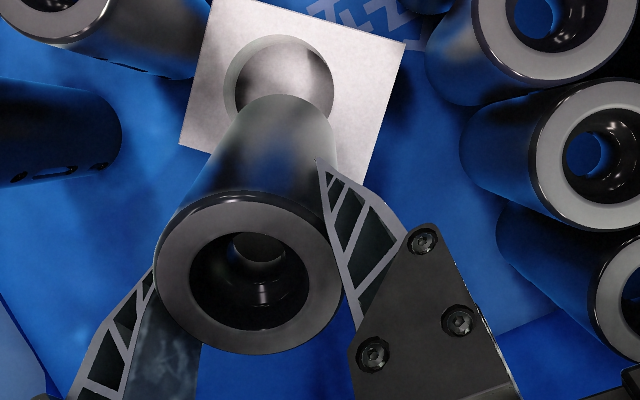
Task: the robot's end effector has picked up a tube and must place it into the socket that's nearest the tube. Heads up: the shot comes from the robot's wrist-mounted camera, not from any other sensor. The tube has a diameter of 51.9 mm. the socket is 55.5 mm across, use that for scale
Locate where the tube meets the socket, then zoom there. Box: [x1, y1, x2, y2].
[90, 0, 480, 390]
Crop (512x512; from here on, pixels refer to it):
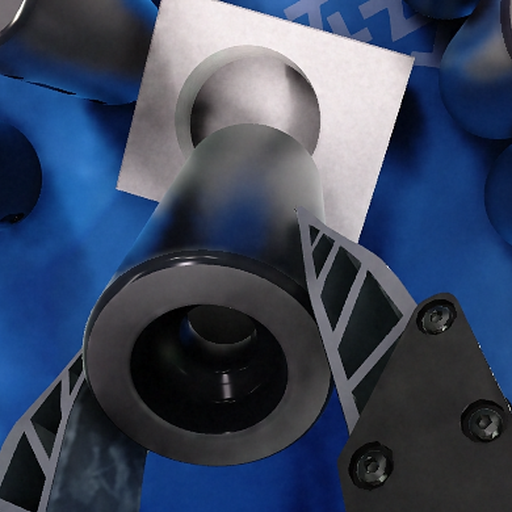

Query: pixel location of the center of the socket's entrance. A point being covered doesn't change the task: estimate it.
(247, 121)

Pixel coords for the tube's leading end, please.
(251, 193)

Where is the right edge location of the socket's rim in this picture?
(320, 121)

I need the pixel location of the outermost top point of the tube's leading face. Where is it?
(249, 122)

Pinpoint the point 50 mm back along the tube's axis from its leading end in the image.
(238, 248)

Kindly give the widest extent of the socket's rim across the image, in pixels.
151 px

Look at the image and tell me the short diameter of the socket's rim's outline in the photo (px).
145 px

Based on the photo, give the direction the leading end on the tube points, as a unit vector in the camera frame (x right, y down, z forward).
[0.00, -0.43, 0.90]

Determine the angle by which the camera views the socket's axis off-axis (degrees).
11 deg

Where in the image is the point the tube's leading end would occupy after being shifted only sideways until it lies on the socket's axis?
(242, 119)

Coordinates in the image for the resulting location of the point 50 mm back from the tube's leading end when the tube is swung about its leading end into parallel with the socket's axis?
(223, 198)

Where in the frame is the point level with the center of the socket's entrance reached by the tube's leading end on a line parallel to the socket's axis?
(255, 192)

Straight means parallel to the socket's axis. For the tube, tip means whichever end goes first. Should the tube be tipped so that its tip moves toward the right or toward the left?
Its tip should move toward the right.

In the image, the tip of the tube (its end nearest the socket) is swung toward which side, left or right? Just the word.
left

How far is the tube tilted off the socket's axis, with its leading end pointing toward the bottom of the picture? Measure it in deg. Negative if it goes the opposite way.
-17

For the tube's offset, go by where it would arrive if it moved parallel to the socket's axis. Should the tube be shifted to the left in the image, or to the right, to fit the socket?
It should be shifted to the left.

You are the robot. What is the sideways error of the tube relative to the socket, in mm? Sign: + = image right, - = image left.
+2.9 mm

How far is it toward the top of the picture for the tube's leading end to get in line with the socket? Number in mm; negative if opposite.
26.6

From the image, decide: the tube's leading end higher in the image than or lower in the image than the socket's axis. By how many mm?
Lower, 26.6 mm
